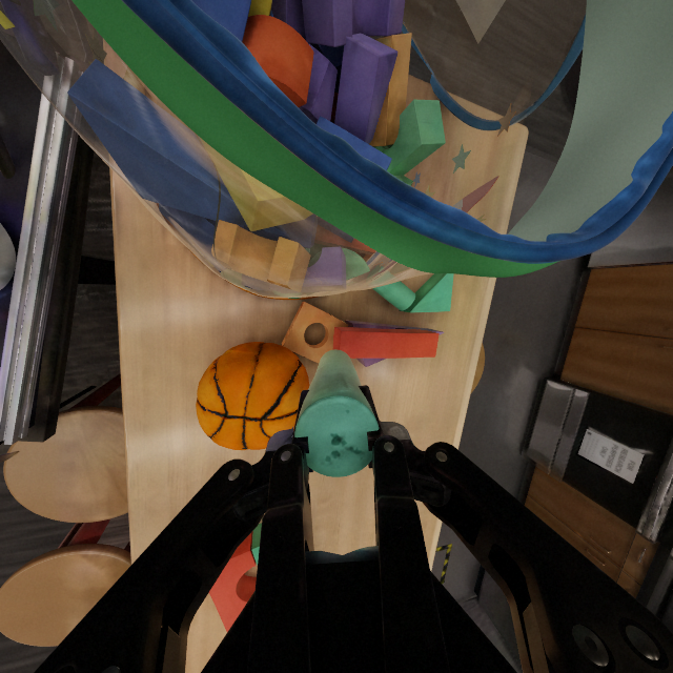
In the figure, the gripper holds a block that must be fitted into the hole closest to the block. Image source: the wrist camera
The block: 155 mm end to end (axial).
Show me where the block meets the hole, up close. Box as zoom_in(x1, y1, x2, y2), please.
zoom_in(270, 260, 450, 440)
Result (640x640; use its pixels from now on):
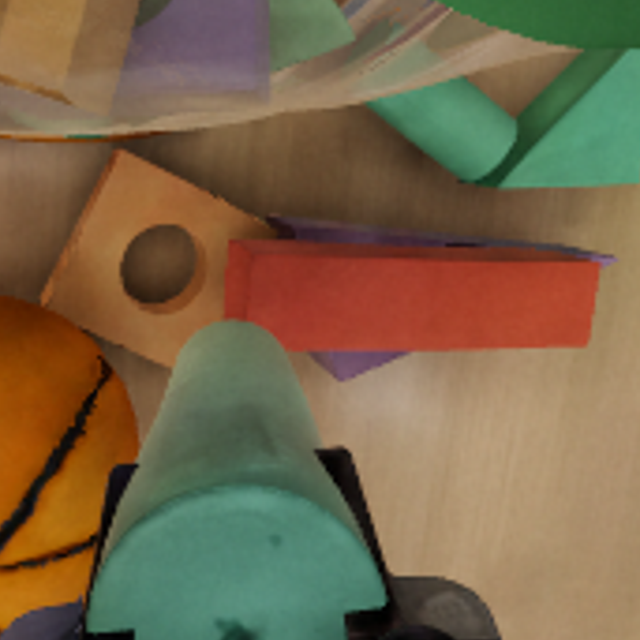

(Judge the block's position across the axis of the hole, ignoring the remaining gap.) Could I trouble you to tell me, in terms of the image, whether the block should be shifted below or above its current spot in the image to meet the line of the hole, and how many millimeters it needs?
Above, 16.7 mm

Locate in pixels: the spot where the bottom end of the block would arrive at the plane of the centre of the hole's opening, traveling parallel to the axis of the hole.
(174, 307)

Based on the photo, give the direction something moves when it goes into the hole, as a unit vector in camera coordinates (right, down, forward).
[-0.27, -0.19, 0.94]

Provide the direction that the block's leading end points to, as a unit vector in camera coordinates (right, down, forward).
[0.00, -0.07, 1.00]

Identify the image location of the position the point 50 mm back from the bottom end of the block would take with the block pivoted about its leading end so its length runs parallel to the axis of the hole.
(284, 439)

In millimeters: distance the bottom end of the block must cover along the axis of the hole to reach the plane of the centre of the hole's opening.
Unclear from this far: roughly 76 to 111 mm. A closer look would settle it.

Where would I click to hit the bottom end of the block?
(233, 377)

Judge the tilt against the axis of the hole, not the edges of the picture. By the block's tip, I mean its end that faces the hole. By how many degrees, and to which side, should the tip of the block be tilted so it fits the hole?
15° to the left

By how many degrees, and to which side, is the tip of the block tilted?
15° to the right

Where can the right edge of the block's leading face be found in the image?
(292, 375)

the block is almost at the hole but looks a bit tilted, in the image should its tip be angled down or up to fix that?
its tip should be angled up.

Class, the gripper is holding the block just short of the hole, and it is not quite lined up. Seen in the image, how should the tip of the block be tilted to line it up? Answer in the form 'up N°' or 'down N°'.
up 7°

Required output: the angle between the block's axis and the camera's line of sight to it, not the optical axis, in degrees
11 degrees

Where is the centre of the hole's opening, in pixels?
(165, 270)
